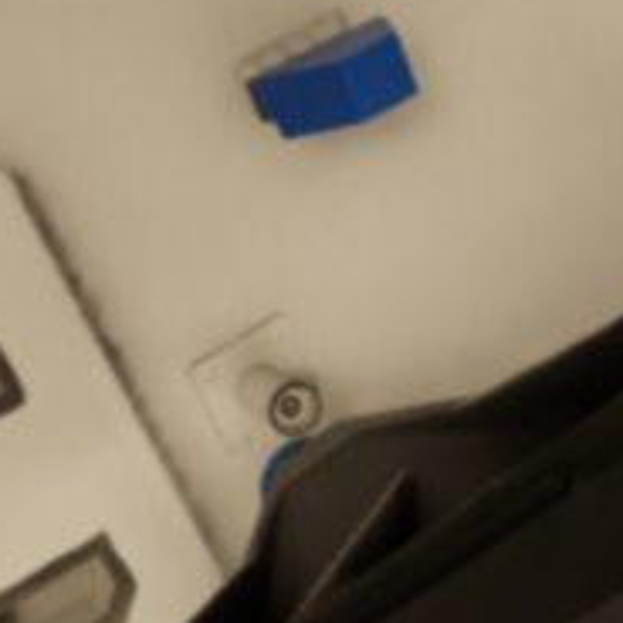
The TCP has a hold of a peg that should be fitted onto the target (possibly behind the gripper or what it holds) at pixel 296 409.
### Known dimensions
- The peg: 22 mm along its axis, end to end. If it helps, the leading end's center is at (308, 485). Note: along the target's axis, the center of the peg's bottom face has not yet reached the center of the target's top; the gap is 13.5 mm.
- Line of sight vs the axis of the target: 27°
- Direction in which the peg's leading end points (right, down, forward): [-0.31, -0.23, 0.92]
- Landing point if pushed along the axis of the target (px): (272, 461)
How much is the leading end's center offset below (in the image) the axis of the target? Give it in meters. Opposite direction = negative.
0.0075
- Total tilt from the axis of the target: 5°
